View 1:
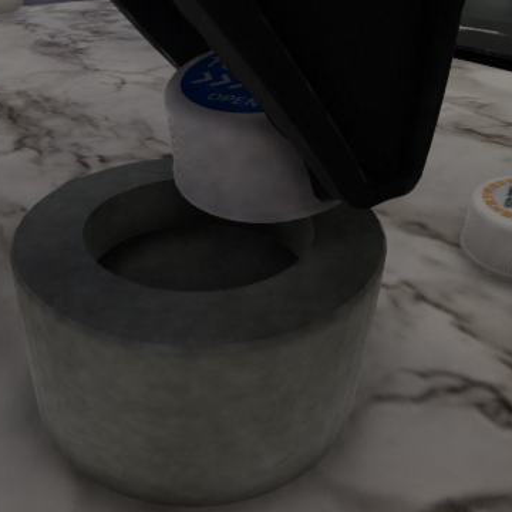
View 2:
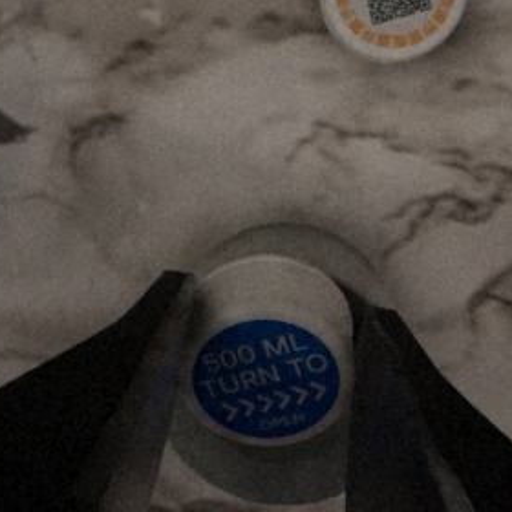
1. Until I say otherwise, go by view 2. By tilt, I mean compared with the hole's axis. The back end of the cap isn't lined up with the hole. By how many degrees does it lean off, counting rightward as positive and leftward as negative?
+5°

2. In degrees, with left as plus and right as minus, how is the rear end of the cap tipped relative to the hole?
-5°

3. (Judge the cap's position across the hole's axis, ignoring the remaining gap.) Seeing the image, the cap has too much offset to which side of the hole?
The left

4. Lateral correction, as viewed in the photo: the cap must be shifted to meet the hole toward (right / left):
Right

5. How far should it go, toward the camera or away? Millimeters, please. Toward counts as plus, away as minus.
-15.3 mm

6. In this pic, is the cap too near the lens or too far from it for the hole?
Too near

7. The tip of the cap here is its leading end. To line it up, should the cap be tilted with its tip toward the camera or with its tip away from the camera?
Tilt it 11° with its tip away from the camera.

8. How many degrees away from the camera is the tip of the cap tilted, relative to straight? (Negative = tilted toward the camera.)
-11°

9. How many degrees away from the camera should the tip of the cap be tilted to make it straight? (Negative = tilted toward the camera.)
11°
